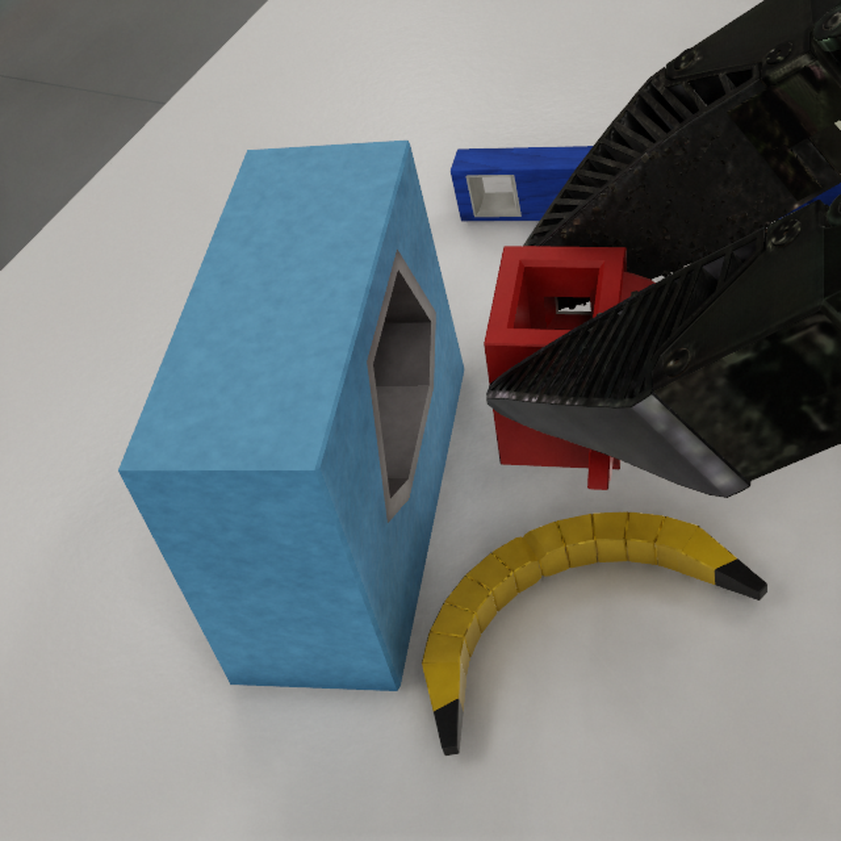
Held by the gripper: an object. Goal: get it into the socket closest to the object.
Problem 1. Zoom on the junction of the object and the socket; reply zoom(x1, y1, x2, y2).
zoom(230, 150, 670, 590)
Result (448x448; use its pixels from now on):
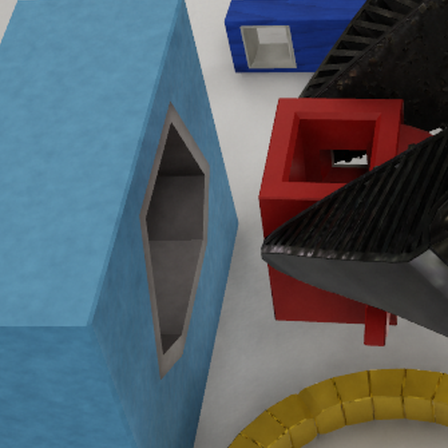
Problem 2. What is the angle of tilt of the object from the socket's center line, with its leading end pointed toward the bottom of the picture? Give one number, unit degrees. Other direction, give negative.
-3
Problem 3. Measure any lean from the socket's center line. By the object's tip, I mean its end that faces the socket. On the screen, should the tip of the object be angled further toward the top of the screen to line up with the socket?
No
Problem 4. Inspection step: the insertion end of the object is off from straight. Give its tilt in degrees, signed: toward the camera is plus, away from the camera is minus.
2°
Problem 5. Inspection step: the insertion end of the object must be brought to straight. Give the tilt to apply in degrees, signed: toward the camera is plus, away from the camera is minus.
-2°
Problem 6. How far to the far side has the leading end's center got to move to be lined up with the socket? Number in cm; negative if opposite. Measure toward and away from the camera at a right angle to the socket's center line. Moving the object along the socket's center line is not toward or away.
+1.18
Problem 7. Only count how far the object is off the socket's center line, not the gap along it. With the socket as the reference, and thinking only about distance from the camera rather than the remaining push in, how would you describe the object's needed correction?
Further from the camera
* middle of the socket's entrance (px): [176, 229]
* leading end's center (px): [276, 210]
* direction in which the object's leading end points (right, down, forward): [-0.98, -0.04, 0.21]
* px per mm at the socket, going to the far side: 1.3
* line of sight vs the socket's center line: 75°
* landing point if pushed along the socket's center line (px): [160, 212]
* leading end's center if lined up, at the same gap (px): [288, 227]
